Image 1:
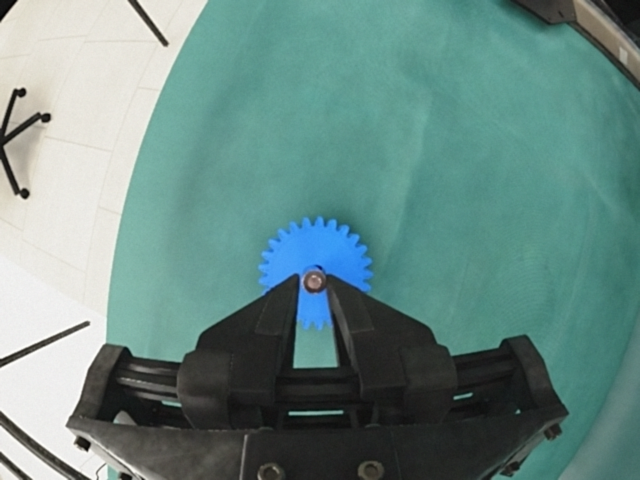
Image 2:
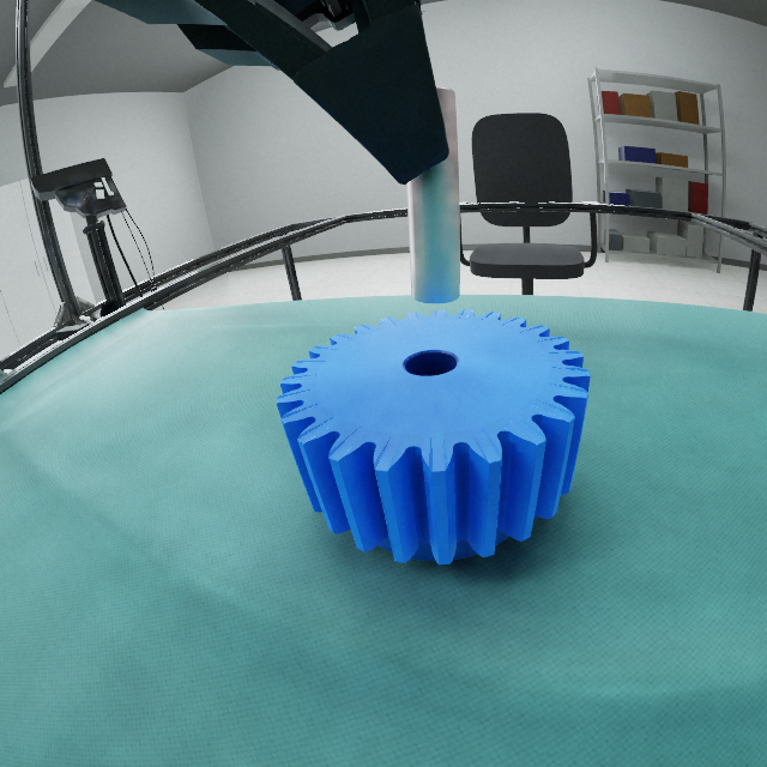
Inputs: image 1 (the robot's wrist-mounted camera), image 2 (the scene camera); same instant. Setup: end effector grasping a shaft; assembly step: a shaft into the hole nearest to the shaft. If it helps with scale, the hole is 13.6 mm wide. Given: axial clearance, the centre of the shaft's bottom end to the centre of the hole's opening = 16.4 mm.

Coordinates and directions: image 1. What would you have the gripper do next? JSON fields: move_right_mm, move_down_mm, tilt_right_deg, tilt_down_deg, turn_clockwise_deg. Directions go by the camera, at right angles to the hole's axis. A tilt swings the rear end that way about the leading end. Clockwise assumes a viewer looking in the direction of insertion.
{"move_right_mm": 3.2, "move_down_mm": 2.9, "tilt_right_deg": -1, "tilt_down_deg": 5, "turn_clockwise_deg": 0}
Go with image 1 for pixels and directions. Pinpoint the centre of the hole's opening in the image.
(315, 274)
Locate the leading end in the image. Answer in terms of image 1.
(311, 274)
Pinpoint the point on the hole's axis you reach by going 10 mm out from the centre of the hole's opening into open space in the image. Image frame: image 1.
(316, 277)
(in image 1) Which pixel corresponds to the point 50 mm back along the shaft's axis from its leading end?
(314, 282)
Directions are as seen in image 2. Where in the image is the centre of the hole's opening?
(430, 362)
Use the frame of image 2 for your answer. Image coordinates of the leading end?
(435, 296)
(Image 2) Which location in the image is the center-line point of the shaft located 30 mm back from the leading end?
(432, 174)
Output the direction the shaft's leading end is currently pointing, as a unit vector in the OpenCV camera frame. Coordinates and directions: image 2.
[0.06, 0.86, 0.51]
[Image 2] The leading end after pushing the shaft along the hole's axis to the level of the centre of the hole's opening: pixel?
(441, 355)
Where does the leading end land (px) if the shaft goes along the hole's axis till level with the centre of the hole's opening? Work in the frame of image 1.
(311, 270)
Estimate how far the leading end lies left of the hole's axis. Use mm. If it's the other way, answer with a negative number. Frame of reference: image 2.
-3
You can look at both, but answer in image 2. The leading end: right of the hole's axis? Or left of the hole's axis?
Right
